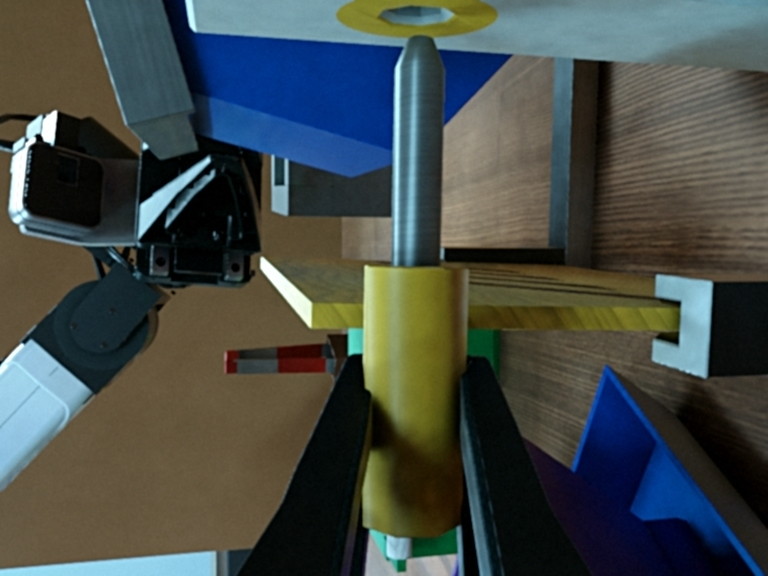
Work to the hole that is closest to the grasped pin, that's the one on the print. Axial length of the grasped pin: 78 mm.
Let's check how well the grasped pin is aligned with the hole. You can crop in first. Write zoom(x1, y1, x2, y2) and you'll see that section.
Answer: zoom(290, 0, 580, 290)
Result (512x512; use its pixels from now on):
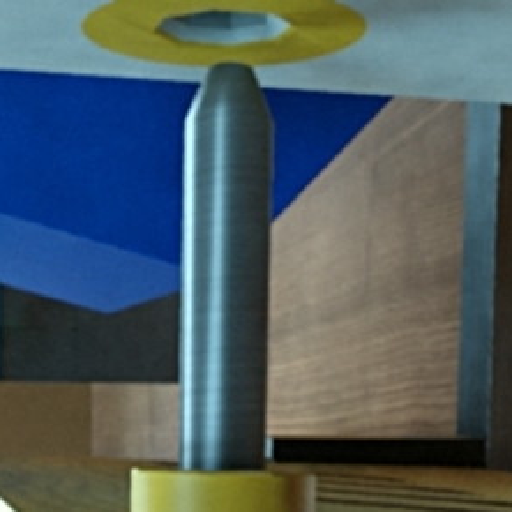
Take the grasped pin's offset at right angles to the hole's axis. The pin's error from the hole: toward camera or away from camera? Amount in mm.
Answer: Toward camera, 2.0 mm.
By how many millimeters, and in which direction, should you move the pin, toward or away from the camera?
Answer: 2.0 mm away from the camera
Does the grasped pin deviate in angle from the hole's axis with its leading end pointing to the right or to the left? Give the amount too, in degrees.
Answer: 0.3° right
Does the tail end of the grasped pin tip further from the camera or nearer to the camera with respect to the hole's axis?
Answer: nearer
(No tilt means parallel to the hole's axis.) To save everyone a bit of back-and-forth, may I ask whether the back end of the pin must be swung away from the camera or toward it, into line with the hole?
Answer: Away
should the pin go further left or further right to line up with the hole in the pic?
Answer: further left
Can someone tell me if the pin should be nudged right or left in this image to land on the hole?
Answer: It should be nudged left.
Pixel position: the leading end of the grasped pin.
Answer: x=230, y=66
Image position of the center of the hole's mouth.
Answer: x=223, y=31
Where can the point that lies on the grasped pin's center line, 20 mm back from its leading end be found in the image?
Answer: x=225, y=291
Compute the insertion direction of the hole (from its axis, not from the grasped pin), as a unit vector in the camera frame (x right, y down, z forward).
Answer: [0.01, -1.00, -0.09]
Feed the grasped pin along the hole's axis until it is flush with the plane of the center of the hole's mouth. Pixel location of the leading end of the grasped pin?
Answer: x=231, y=24
